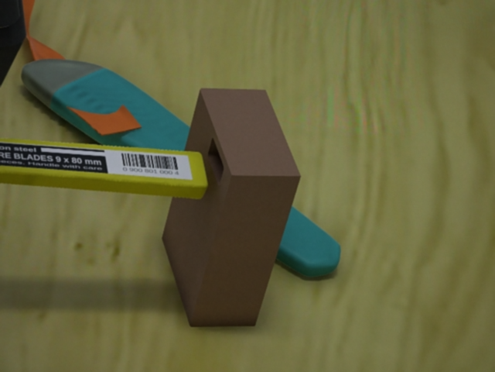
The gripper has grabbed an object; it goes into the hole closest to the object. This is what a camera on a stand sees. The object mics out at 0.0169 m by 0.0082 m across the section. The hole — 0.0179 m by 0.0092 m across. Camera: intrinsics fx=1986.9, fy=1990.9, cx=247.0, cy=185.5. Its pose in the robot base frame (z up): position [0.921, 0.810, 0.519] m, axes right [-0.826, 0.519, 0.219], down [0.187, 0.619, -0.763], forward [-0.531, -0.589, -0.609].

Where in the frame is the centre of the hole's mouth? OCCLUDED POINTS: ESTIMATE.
(215, 161)

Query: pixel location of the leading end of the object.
(202, 175)

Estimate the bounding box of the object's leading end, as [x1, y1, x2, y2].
[195, 151, 209, 200]

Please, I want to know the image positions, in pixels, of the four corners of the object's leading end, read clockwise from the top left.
(202, 151), (209, 187), (202, 200), (195, 164)

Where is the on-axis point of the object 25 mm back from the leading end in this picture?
(137, 170)

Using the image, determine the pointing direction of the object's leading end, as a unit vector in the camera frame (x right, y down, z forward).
[0.93, 0.07, 0.36]

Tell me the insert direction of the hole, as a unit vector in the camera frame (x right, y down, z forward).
[0.94, 0.01, 0.33]

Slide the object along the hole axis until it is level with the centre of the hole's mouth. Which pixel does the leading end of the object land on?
(210, 175)

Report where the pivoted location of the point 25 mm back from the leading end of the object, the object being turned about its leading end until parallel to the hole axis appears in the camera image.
(136, 175)

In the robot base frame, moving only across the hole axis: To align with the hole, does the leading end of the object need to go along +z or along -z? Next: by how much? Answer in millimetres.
7.8 mm +z

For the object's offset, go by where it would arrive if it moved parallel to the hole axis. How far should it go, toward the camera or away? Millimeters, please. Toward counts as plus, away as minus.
+6.0 mm

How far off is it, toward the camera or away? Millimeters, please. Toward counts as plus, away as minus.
-6.0 mm

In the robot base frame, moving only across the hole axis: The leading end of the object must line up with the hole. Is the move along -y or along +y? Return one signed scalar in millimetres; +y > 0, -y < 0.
1.2

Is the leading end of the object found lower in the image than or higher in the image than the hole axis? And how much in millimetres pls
5.2 mm lower

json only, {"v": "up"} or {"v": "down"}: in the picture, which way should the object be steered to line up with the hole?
{"v": "up"}

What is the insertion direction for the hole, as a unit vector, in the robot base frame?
[-0.95, 0.30, 0.00]

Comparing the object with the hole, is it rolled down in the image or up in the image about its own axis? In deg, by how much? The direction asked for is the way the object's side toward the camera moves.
11° down

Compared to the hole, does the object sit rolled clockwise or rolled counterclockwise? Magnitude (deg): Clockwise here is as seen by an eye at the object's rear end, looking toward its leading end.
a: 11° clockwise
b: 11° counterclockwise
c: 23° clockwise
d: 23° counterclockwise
a

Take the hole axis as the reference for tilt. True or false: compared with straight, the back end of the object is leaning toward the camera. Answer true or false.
true

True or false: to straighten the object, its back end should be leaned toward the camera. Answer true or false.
false

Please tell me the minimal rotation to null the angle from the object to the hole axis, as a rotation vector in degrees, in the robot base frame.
[1, 4, 1]
